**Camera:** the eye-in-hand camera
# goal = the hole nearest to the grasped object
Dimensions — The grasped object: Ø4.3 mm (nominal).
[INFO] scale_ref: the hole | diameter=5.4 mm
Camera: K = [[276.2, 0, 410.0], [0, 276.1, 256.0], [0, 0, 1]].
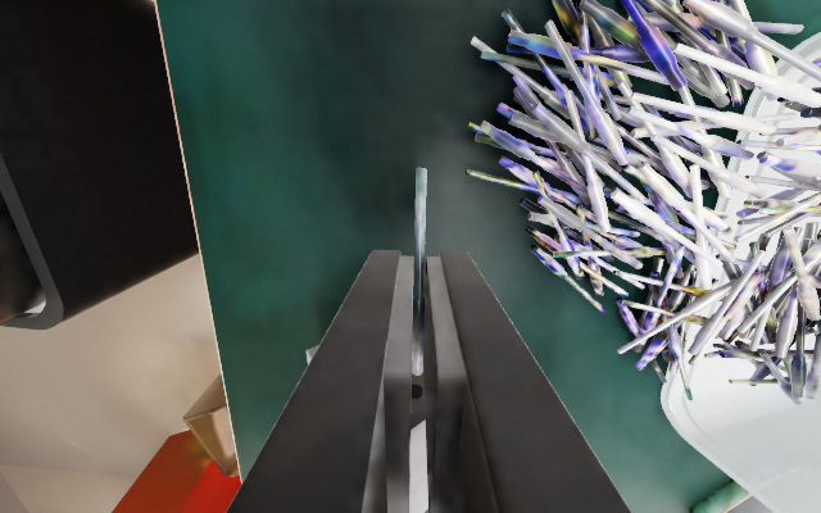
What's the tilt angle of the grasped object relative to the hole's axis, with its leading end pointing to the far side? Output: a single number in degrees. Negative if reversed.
-4.3
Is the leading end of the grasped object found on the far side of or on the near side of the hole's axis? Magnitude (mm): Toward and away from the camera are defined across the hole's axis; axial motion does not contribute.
Near side, 8.5 mm
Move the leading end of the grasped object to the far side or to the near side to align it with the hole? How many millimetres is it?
Far side, 8.5 mm
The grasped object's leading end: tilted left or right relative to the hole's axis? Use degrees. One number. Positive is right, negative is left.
1.1
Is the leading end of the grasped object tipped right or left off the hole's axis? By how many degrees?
Right, 1.1°
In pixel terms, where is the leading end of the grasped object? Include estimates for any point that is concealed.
(417, 372)
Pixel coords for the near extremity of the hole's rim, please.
(414, 398)
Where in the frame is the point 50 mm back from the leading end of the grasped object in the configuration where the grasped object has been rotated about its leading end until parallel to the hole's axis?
(426, 174)
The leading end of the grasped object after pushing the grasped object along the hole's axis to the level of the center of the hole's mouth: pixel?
(415, 416)
